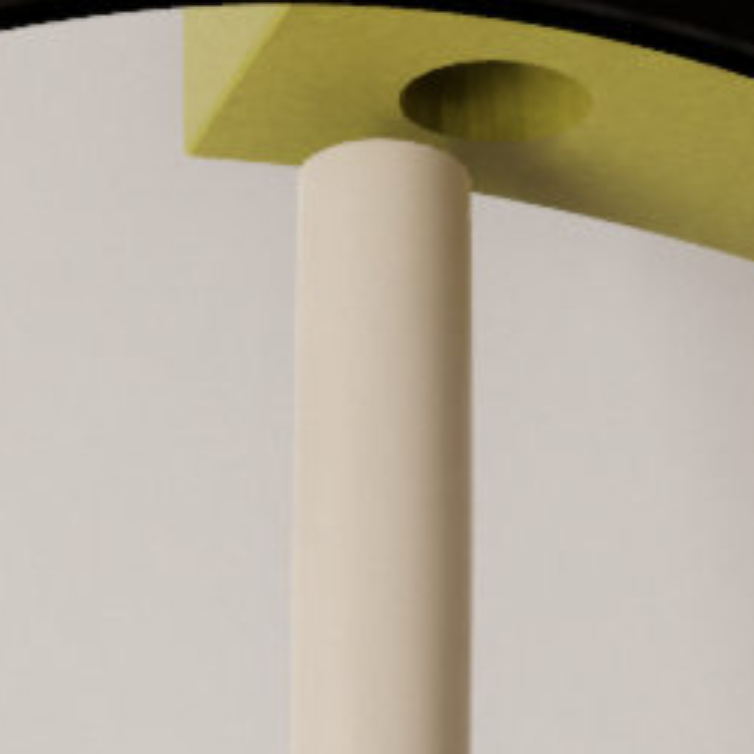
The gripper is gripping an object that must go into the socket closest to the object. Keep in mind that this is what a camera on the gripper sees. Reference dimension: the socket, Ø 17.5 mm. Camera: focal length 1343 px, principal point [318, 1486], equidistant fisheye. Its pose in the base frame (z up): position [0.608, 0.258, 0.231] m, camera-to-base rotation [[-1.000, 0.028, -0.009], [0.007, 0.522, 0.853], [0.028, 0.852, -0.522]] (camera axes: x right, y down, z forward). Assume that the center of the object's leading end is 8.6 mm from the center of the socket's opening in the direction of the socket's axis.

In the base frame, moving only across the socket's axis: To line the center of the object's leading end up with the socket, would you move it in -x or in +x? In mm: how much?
-x, 10.2 mm
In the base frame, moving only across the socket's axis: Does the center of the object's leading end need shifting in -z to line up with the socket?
no
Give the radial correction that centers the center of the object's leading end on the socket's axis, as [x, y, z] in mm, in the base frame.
[-10.2, -1.3, 2.3]
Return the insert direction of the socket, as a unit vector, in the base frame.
[0.00, -0.87, -0.50]
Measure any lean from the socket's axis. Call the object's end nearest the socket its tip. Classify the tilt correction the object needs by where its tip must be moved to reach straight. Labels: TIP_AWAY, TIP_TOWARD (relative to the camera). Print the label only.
TIP_TOWARD
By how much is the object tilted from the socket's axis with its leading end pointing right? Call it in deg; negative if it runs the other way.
1.1
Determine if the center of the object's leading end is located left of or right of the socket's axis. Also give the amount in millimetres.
left, 10.5 mm
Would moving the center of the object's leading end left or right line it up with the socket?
right
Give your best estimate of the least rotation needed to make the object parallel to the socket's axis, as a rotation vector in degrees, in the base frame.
[-5, -1, 2]
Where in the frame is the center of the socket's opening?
[495, 103]
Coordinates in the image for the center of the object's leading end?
[383, 180]
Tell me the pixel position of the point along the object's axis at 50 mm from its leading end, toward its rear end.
[381, 645]
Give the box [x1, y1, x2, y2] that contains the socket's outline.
[398, 60, 592, 141]
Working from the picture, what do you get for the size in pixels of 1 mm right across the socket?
11.0
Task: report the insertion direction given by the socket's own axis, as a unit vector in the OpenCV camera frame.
[-0.02, -0.88, -0.48]
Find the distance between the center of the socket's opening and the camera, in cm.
14.7 cm
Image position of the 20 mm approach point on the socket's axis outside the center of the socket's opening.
[503, 272]
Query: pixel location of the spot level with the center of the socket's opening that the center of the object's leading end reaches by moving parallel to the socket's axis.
[381, 110]
